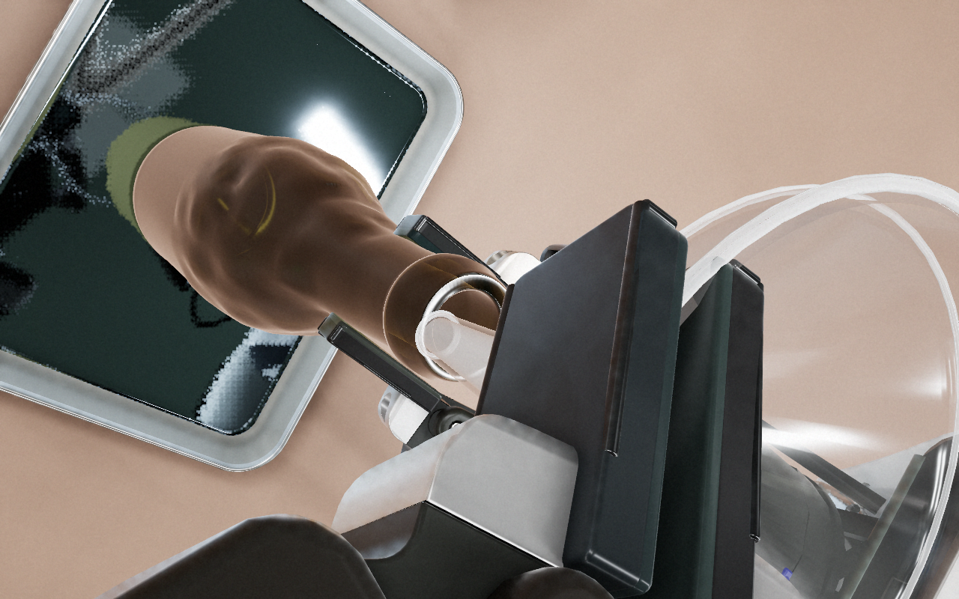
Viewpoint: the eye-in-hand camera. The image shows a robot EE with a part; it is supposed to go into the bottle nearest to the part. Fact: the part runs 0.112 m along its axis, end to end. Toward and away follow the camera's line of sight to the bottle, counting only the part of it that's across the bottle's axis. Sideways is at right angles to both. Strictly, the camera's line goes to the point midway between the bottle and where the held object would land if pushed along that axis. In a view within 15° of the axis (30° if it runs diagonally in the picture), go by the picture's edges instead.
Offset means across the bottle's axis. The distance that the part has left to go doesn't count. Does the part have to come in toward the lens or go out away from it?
out
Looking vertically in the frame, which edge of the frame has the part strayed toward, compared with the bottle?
The bottom edge
